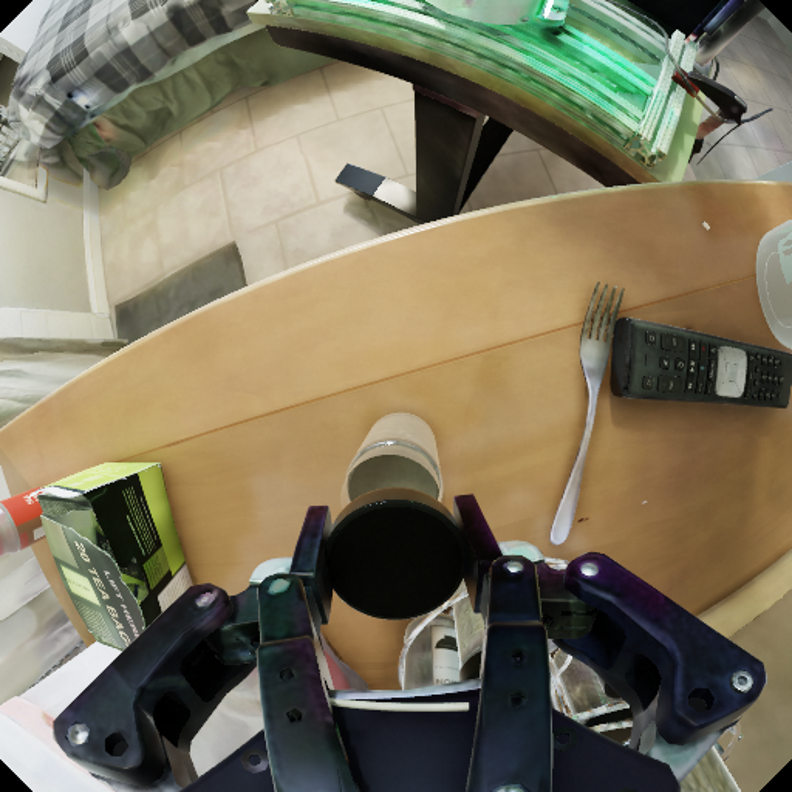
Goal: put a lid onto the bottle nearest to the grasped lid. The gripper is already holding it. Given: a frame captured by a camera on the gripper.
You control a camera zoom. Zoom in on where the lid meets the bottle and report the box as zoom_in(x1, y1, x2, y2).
zoom_in(300, 380, 540, 620)
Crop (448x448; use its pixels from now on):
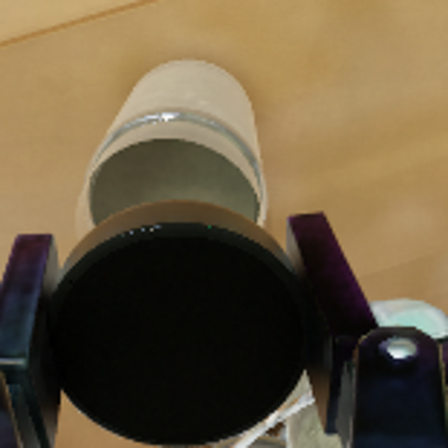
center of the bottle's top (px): (172, 207)
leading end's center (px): (177, 314)
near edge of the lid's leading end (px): (195, 199)
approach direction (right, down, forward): [0.06, -0.12, 0.99]
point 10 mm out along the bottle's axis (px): (169, 224)
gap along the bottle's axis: 0.0348 m
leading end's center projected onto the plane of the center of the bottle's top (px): (187, 237)
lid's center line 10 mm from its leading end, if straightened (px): (174, 343)

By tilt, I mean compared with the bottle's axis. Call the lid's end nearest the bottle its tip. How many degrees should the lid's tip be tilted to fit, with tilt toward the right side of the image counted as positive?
4°

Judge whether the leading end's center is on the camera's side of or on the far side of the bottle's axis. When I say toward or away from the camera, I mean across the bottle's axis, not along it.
far side

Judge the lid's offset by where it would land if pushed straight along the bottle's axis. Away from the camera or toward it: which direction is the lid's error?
Away from the camera.
